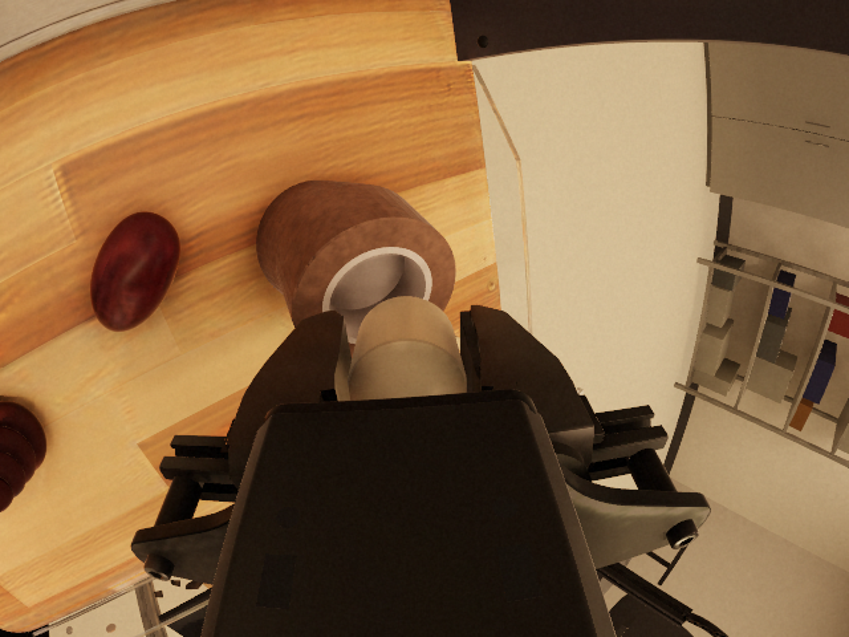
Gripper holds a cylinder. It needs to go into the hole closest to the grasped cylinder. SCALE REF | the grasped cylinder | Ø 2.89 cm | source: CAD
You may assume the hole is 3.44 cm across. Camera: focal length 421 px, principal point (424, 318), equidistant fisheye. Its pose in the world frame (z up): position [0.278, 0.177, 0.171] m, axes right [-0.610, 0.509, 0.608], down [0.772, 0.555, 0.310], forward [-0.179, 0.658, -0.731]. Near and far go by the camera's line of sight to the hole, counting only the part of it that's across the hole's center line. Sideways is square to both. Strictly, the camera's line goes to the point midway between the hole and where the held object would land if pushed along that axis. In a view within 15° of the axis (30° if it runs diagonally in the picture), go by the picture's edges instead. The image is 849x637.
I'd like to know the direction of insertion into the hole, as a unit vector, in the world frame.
[-0.31, -0.12, -0.94]

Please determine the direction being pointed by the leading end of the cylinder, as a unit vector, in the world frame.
[-0.43, 0.38, -0.82]

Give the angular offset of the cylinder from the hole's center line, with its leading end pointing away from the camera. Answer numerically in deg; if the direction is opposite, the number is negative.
28

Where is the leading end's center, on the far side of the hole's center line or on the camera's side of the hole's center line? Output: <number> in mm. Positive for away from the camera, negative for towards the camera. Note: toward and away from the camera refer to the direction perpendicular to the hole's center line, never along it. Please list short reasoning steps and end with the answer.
Leading end at (406, 341), hole at (379, 299)
Gap along the axis ≈ 21.3 mm
Pushed straight in, it lands at (379, 300)
Its miss has a component of 1.3 px away from the camera
Scale that way ≈ 2.22 px/mm
Offset = 1.3 / 2.22 = 0.6 mm
Final answer: 0.6

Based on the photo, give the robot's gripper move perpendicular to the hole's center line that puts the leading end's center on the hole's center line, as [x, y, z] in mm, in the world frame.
[-0.1, -0.5, 0.1]

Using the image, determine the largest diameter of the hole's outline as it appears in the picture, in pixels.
104 px

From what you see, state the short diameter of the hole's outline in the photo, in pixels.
76 px

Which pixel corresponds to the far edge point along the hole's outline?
(398, 328)

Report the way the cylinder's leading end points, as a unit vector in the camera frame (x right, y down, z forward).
[-0.05, -0.38, 0.93]

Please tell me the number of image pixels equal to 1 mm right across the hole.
3.0

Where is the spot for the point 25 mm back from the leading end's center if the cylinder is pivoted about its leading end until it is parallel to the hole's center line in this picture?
(446, 401)

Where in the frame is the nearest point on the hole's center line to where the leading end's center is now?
(405, 339)
